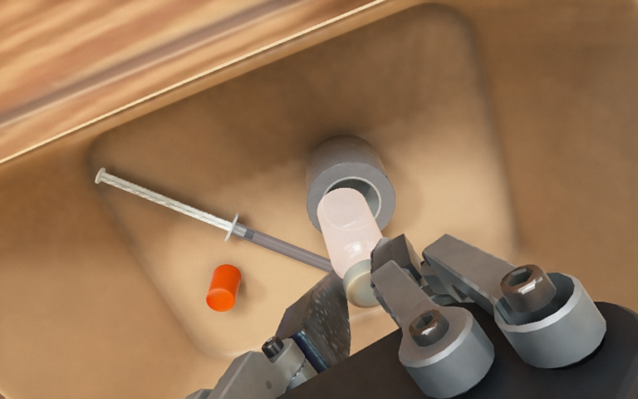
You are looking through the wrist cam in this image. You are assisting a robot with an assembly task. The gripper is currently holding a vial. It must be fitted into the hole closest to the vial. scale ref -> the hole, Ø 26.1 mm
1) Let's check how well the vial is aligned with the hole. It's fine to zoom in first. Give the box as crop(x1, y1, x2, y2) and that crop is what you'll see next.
crop(250, 150, 420, 320)
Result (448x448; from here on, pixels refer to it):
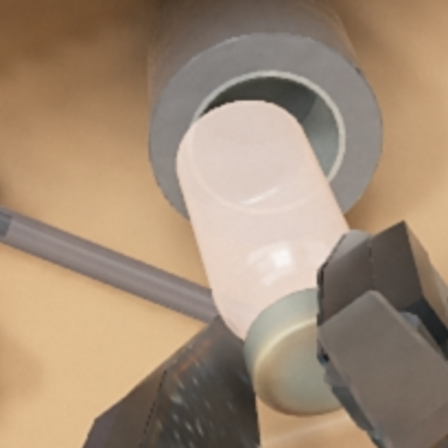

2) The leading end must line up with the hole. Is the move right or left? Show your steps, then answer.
Leading end at [239, 151], hole at [266, 144]
Gap along the axis ≈ 4.0 mm
Pushed straight in, it lands at [237, 141]
Its miss has a component of 27.2 px left
Scale that way ≈ 5.64 px/mm
Offset = 27.2 / 5.64 = 4.8 mm
Answer: right

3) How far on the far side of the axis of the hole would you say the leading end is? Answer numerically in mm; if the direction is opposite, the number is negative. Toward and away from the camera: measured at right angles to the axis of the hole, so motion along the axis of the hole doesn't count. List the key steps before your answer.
Leading end at [239, 151], hole at [266, 144]
Gap along the axis ≈ 4.0 mm
Pushed straight in, it lands at [237, 141]
Its miss has a component of 8.4 px closer to the camera
Scale that way ≈ 5.05 px/mm
Offset = 8.4 / 5.05 = 1.7 mm
Answer: -1.7

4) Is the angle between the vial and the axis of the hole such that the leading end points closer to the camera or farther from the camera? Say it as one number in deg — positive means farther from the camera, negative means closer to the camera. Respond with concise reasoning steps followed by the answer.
If it were straight, the vial would be seen about 27° from end-on
It's seen about 38° from end-on
Its back end leans 38 - 27 = 11° farther from the camera, so its leading end points closer to the camera
Answer: -11
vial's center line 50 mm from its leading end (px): [318, 361]
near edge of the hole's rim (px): [253, 77]
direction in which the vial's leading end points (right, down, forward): [-0.18, -0.57, 0.80]
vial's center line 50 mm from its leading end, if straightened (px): [267, 316]
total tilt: 13 degrees
